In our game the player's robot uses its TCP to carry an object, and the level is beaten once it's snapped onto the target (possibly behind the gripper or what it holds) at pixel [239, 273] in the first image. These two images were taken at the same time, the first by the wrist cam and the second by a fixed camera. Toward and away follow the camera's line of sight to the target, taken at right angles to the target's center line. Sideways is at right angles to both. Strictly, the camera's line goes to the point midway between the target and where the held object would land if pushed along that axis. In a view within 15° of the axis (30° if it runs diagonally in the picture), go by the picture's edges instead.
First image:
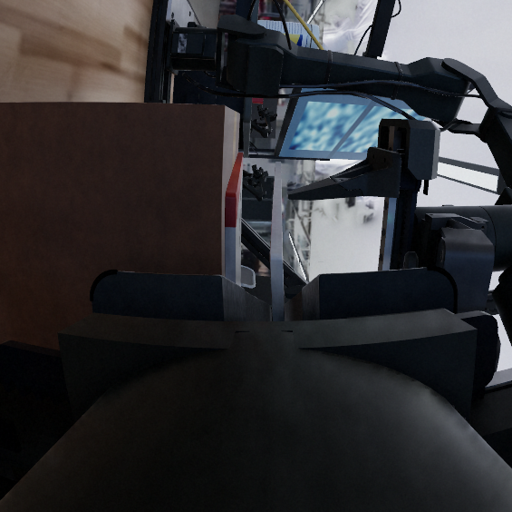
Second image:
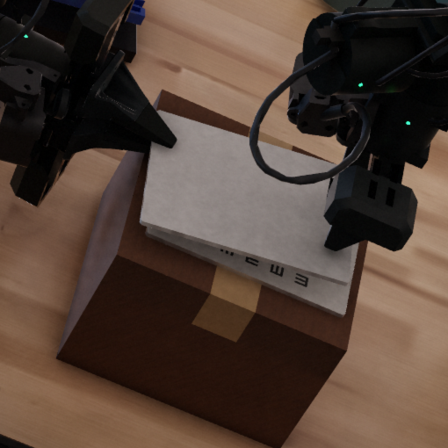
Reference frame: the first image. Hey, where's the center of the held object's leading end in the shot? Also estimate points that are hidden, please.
x=276, y=299

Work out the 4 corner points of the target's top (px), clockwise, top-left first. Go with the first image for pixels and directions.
x=243, y=151, x=243, y=454, x=241, y=305, x=236, y=192

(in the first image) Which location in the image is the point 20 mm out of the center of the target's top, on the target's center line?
x=273, y=273

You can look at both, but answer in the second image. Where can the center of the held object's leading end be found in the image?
x=250, y=198

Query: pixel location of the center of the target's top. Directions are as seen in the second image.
x=259, y=216

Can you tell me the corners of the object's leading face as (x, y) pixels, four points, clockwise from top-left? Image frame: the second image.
x=155, y=112, x=356, y=174, x=347, y=287, x=139, y=224

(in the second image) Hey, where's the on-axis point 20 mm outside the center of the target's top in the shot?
x=270, y=199

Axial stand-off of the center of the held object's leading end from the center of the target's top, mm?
20.8 mm

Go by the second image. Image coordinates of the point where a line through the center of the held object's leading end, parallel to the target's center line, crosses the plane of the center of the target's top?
x=239, y=216

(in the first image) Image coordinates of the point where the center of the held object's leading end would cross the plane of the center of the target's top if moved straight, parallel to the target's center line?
x=239, y=298

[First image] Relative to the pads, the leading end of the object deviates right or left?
Left

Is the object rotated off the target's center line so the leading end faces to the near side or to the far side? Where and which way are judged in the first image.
Far side

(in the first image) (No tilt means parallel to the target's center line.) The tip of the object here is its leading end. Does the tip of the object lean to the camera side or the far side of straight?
It leans to the far side, by 6°.

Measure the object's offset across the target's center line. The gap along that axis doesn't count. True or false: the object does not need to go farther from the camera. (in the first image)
False

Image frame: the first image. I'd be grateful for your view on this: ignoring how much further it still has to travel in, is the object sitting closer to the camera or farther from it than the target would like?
closer

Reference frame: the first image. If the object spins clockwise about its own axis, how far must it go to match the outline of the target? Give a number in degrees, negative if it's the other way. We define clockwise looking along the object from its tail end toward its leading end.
4

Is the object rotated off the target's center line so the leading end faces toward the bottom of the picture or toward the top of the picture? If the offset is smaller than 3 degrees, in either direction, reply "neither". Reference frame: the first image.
neither

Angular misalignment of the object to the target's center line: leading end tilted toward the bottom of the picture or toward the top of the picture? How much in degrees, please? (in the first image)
1 degree down

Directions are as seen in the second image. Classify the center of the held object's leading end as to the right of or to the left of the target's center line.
Left

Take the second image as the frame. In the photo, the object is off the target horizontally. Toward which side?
The left side

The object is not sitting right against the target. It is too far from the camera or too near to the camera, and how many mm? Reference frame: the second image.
Too near to the camera, by 12.2 mm.

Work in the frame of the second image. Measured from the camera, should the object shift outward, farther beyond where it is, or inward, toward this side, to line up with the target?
Outward
